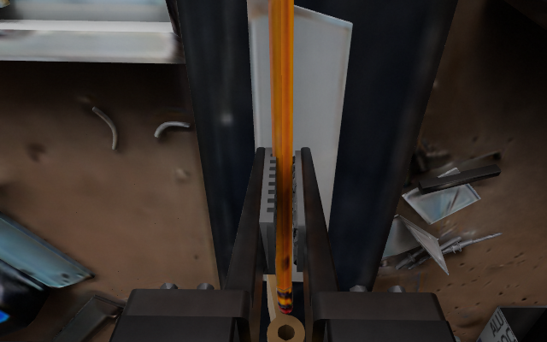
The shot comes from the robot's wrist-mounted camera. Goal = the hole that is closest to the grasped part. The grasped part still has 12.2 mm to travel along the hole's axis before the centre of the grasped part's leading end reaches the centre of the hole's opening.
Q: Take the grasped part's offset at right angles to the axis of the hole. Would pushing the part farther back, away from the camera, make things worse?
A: Yes
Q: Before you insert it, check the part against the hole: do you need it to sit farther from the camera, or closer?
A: Closer
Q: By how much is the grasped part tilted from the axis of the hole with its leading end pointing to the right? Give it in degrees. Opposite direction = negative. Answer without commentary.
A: 1
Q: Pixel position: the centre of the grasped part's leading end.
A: [285, 309]
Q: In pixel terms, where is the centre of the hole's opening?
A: [286, 332]
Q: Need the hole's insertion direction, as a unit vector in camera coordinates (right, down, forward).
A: [0.01, 0.80, 0.60]
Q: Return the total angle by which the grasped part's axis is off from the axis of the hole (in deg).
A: 1 degree
